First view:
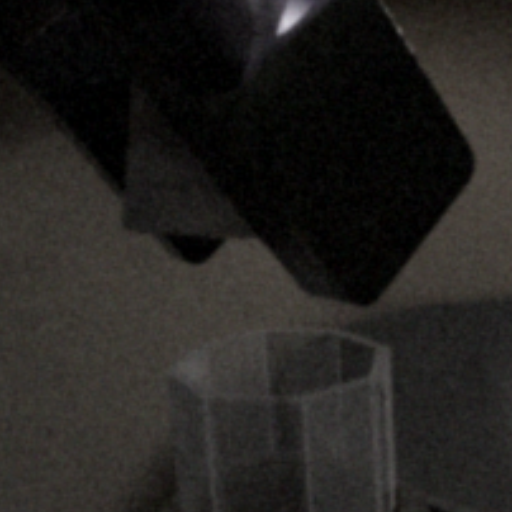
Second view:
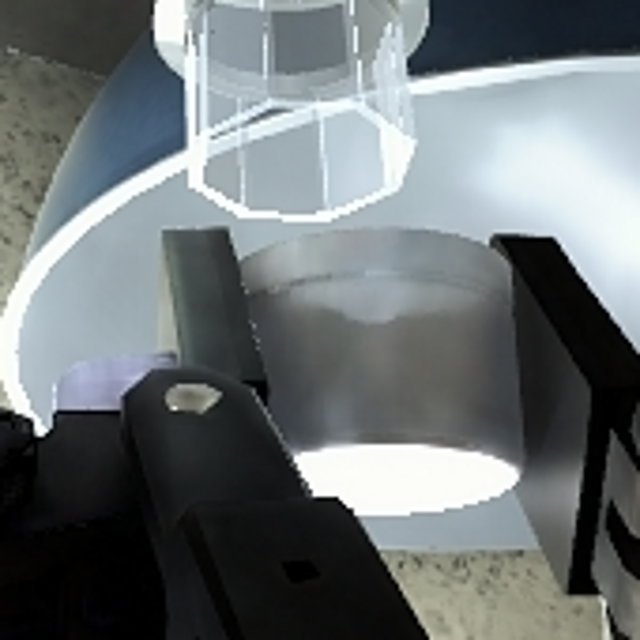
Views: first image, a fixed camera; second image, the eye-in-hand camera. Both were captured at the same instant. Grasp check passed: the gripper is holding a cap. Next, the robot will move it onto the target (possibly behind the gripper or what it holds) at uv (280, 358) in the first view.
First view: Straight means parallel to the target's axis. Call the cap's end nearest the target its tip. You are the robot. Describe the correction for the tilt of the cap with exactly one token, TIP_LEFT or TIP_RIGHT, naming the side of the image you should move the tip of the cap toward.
TIP_RIGHT

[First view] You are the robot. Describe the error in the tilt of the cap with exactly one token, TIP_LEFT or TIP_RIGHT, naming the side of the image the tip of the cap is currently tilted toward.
TIP_LEFT

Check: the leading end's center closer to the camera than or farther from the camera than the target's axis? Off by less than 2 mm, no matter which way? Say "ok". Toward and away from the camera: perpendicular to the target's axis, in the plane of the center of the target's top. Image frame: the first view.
Farther

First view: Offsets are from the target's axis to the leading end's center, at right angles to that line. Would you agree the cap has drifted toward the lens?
No

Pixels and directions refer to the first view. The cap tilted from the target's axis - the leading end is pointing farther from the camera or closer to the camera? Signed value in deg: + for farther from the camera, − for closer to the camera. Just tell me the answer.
-4

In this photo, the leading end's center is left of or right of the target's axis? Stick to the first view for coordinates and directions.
Left

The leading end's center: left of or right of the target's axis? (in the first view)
Left
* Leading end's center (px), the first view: (251, 231)
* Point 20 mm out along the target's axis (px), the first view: (269, 187)
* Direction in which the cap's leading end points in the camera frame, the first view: [-0.03, 1.00, 0.08]
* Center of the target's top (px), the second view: (299, 164)
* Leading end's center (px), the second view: (362, 283)
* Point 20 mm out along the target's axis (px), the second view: (309, 324)
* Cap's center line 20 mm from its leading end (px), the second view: (376, 467)
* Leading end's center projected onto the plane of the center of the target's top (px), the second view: (352, 169)
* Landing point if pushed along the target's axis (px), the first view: (259, 344)
